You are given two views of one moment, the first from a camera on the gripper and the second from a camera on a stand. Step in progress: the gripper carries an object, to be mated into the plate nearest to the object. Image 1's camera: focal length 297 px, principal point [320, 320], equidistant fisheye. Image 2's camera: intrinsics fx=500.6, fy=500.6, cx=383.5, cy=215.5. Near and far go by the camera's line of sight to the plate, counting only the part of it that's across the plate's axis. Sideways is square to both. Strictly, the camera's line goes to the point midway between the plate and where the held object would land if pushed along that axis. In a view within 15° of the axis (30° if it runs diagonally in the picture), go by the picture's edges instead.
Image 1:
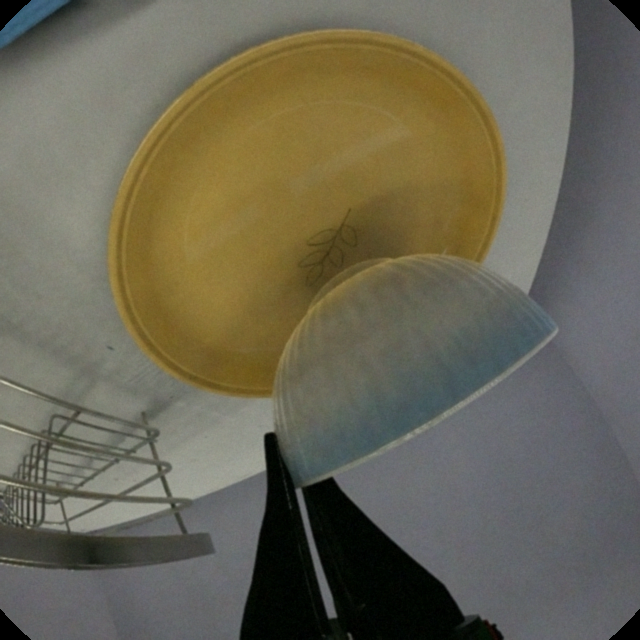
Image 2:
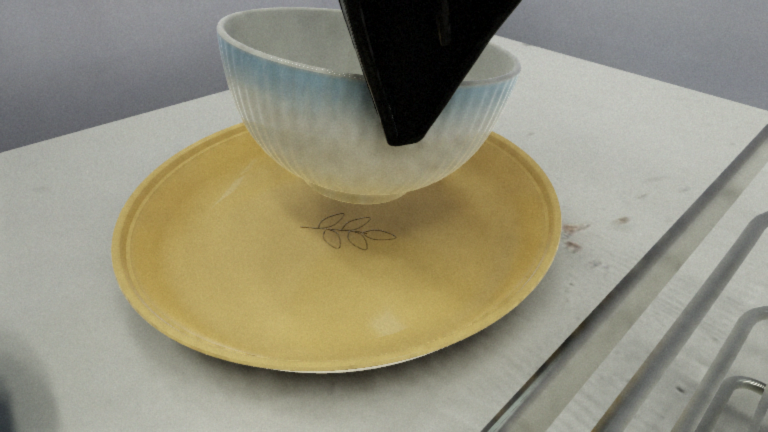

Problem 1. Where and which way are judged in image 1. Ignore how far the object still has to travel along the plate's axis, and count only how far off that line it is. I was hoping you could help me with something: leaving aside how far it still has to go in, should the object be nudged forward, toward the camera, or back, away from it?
forward

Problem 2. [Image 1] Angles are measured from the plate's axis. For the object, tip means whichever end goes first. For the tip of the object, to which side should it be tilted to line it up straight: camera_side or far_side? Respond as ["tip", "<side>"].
["tip", "far_side"]

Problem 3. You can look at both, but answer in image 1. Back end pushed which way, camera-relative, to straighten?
Toward the camera.

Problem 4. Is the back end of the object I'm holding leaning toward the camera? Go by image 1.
No.
